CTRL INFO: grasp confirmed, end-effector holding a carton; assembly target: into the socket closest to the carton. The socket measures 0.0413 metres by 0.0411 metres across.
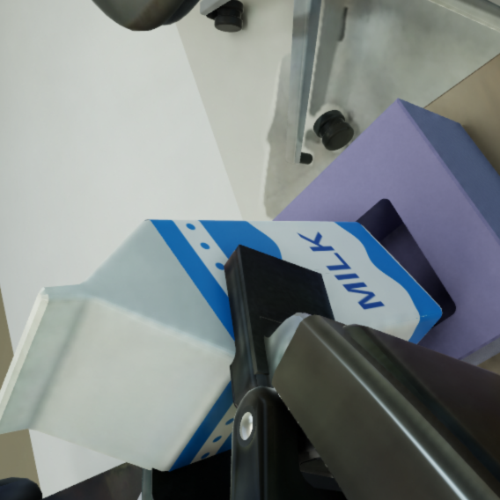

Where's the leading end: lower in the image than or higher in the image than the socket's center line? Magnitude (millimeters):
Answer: 6.1 mm lower
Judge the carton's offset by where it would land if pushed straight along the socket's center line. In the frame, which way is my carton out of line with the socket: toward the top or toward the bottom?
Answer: bottom
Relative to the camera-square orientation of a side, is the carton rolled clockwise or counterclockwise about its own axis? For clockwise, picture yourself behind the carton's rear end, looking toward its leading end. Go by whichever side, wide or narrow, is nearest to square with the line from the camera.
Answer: Counterclockwise
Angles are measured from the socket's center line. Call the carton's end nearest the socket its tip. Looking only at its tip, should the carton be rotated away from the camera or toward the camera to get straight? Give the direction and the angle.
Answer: Away from the camera, 3°
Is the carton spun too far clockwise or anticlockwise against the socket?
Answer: anticlockwise
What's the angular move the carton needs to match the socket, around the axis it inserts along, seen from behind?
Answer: 13 degrees clockwise
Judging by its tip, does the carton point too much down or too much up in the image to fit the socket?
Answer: up
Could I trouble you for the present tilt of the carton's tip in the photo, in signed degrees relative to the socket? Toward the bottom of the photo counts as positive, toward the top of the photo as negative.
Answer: -2°
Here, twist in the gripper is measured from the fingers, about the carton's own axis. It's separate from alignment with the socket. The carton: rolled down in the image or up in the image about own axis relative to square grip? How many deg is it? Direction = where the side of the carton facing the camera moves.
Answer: 4° up
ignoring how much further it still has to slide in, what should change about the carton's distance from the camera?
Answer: make it farther
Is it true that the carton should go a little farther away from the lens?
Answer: Yes
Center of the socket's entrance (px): (371, 288)
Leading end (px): (366, 308)
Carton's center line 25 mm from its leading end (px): (313, 317)
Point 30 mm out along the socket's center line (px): (312, 292)
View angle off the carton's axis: 35°
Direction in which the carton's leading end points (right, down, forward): [0.71, -0.04, 0.70]
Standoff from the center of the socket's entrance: 5.5 mm
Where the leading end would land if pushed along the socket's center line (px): (375, 307)
